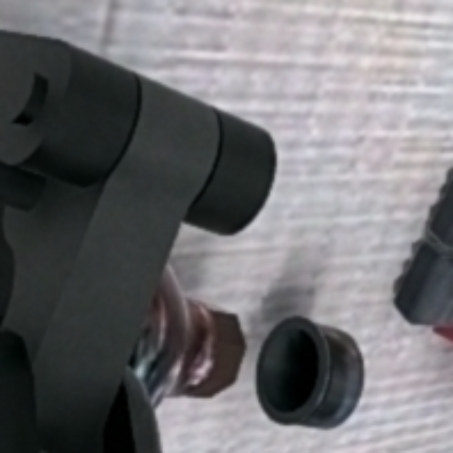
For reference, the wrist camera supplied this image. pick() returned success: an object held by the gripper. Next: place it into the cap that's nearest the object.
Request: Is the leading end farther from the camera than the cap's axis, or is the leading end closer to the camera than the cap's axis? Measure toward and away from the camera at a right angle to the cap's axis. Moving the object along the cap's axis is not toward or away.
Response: farther
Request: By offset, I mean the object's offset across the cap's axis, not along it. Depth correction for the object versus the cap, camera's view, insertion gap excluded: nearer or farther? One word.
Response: nearer
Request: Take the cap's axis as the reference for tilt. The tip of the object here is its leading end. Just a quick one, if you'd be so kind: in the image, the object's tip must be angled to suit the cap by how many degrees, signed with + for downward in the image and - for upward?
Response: +3°
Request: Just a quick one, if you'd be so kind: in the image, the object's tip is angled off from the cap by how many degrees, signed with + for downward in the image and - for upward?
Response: -3°
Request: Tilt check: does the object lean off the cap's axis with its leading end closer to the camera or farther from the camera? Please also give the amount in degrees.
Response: farther, 9°
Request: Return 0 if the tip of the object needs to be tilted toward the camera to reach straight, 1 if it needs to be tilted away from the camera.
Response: 0
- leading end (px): (212, 350)
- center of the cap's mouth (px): (290, 369)
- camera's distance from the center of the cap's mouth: 28.8 cm
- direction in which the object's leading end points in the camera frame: [0.60, 0.35, 0.72]
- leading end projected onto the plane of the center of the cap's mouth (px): (286, 367)
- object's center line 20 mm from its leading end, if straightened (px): (155, 338)
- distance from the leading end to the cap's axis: 1.9 mm
